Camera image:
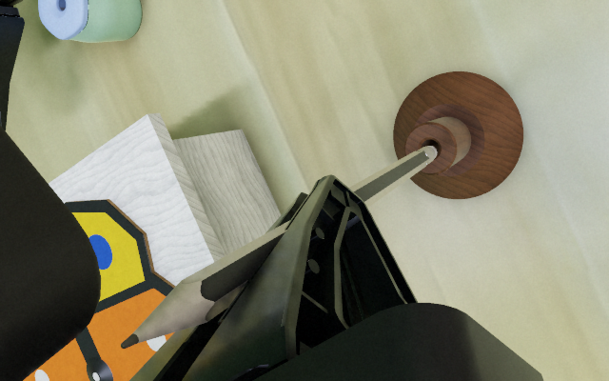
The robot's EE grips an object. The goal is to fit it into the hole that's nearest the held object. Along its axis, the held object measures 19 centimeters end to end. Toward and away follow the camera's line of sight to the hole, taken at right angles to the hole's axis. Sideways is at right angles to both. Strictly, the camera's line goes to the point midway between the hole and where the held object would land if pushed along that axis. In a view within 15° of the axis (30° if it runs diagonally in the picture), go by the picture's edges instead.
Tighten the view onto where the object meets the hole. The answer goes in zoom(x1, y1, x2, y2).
zoom(360, 100, 460, 200)
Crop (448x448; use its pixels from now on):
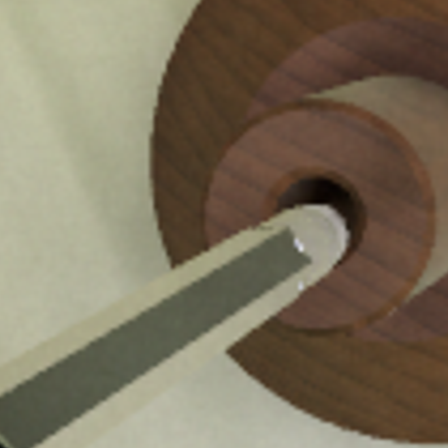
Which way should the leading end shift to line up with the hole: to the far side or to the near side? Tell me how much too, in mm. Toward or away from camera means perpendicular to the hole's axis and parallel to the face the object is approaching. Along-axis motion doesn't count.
far side, 5 mm
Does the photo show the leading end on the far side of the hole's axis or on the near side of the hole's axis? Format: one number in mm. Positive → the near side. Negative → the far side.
5
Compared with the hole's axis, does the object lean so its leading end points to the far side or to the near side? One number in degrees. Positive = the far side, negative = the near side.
1
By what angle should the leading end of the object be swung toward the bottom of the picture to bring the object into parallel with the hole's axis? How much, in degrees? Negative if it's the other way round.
1
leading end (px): [316, 235]
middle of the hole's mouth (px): [313, 219]
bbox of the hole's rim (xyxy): [266, 172, 360, 266]
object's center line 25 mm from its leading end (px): [256, 272]
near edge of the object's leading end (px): [346, 220]
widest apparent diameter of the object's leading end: 67 px
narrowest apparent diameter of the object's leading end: 65 px
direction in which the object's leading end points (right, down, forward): [0.43, -0.20, 0.88]
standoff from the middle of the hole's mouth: 17 mm
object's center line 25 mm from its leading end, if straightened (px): [248, 270]
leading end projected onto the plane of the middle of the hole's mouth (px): [357, 214]
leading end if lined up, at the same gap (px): [270, 240]
